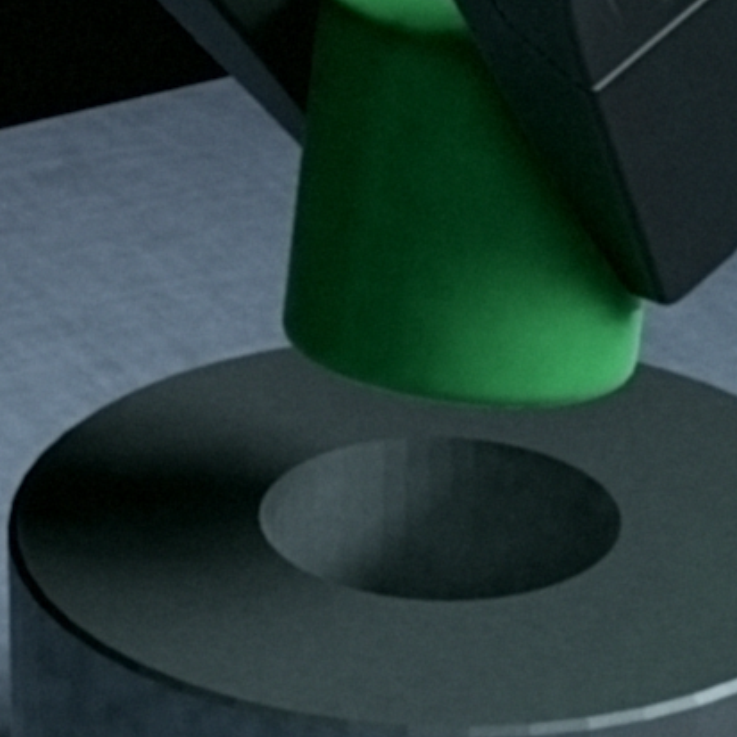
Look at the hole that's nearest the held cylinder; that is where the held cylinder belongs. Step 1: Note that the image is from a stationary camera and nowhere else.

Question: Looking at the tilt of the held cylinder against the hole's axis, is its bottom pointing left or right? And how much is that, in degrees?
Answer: 6° left
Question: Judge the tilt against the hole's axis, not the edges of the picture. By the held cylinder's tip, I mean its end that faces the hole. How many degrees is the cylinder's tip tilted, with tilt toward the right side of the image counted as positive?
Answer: -6°
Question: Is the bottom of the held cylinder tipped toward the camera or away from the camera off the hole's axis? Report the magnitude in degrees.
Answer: 8° toward
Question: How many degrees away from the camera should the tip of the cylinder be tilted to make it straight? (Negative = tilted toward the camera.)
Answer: 8°
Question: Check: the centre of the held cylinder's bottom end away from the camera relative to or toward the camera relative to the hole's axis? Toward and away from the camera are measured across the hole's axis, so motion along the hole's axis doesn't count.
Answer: toward
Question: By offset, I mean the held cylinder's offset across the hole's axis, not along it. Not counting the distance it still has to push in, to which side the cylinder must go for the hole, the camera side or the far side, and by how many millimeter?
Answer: To the far side, 2.5 mm.
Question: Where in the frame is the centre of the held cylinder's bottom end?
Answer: x=456, y=354
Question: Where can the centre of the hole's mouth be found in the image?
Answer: x=440, y=516
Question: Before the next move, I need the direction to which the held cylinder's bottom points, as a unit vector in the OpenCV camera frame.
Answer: [-0.08, 0.94, 0.32]
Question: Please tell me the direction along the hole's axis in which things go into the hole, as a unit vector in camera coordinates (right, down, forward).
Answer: [0.03, 0.90, 0.44]
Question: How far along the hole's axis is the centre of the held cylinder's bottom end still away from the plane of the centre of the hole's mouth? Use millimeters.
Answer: 15.9 mm
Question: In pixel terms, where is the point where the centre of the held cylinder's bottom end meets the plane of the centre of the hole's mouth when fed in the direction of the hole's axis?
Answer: x=451, y=530
